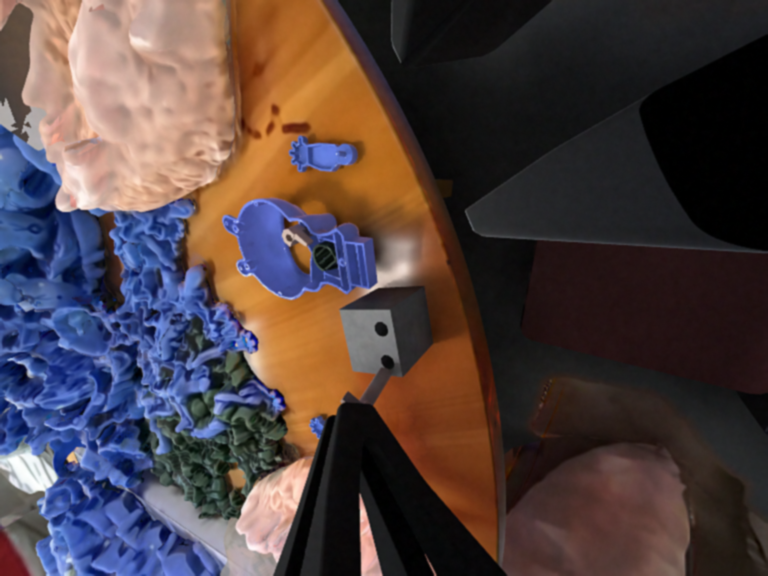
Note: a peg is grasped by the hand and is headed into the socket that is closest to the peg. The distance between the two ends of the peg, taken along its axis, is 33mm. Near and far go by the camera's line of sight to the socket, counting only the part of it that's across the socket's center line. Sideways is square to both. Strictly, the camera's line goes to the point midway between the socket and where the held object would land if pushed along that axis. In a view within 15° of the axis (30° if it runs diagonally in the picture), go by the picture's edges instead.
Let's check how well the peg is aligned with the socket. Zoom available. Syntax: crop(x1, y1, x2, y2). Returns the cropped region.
crop(340, 330, 440, 430)
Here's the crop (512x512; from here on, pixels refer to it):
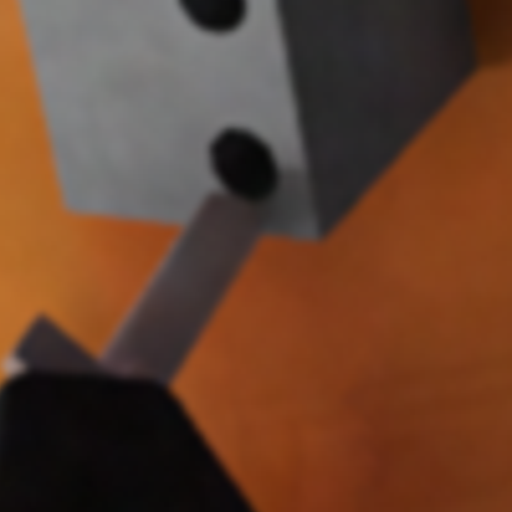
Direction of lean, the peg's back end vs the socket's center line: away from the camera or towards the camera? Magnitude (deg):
towards, 1°
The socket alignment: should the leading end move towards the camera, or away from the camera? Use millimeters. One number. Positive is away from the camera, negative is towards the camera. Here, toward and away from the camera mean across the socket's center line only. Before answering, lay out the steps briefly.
Leading end at x=230, y=219, socket at x=243, y=163
Gap along the axis ≈ 3.4 mm
Pushed straight in, it lands at x=248, y=201
Its miss has a component of 22.5 px away from the camera
Scale that way ≈ 7.95 px/mm
Offset = 22.5 / 7.95 = 2.8 mm
So: -2.8
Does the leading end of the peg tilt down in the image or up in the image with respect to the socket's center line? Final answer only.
up
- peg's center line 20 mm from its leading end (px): x=139, y=363
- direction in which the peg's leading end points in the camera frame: [0.38, -0.38, 0.85]
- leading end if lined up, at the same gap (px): x=225, y=181
